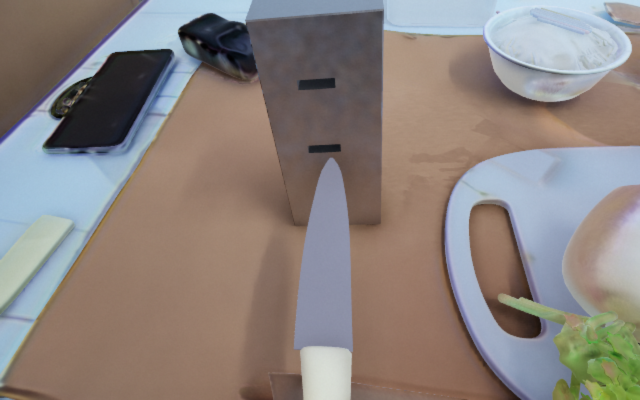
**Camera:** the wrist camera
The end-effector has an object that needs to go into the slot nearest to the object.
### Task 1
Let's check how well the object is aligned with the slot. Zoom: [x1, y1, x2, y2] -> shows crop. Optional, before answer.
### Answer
[270, 110, 380, 220]
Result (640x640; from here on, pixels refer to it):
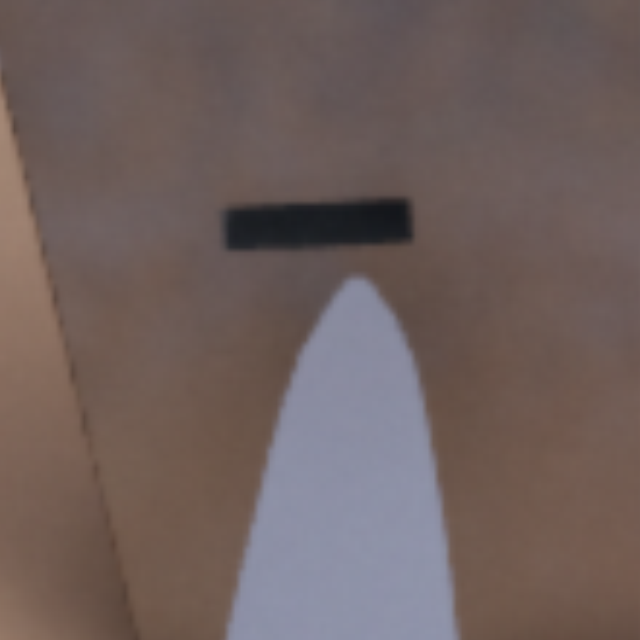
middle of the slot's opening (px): x=316, y=225
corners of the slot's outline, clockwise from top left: x=217, y=207, x=409, y=198, x=413, y=243, x=225, y=252
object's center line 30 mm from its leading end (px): x=348, y=537
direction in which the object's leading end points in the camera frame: [0.05, -0.79, 0.62]
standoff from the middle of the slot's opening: 13.6 mm
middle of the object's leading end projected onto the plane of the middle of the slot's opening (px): x=362, y=182
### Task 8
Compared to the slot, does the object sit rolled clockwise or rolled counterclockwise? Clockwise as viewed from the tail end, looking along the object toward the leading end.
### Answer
clockwise
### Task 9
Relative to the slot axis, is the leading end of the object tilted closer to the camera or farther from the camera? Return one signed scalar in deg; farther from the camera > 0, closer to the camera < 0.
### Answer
-3
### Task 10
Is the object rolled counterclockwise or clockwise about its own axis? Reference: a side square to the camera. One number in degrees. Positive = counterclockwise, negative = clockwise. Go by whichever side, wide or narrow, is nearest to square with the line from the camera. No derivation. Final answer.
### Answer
-5
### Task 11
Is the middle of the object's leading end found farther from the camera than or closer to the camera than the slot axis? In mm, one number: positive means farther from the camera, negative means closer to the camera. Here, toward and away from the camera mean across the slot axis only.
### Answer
-5.7
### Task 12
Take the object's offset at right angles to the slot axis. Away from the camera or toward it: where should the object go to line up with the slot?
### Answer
Away from it
